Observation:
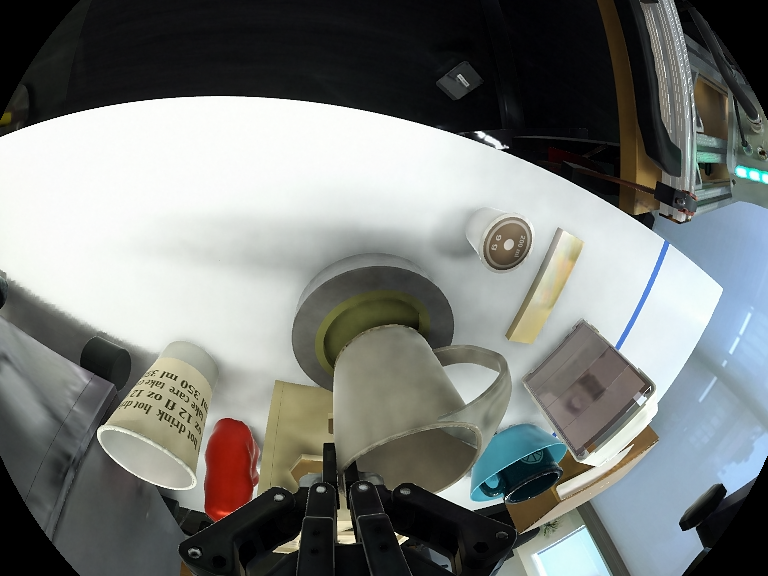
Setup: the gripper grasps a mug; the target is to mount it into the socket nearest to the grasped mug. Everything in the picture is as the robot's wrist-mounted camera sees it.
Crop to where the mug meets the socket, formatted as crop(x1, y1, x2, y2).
crop(260, 290, 530, 560)
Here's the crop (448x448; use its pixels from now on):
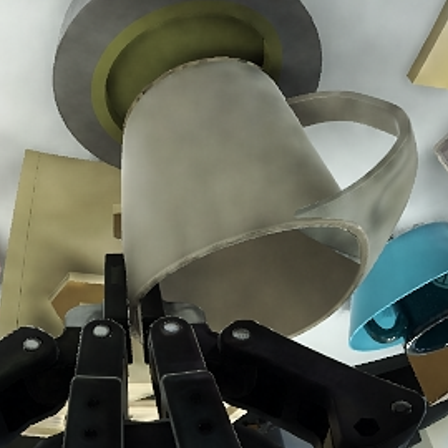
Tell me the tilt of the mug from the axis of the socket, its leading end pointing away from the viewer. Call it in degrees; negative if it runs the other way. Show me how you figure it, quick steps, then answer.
If it were straight, the mug would be seen about 44° from end-on
It's seen about 40° from end-on
Its back end leans 44 - 40 = 4° toward the viewer, so its leading end points away from the viewer
So: 4
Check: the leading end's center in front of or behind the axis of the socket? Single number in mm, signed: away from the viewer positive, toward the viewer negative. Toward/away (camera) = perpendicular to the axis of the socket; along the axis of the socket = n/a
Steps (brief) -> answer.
Leading end at [204, 127], socket at [191, 88]
Gap along the axis ≈ 9.0 mm
Pushed straight in, it lands at [201, 115]
Its miss has a component of 28.1 px away from the viewer
Scale that way ≈ 1.52 px/mm
Offset = 28.1 / 1.52 = 18.5 mm
So: 18.5
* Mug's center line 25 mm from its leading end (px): [213, 160]
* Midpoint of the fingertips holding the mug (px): [130, 274]
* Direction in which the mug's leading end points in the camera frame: [-0.17, -0.39, 0.90]
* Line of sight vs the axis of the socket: 39°
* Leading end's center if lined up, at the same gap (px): [194, 100]
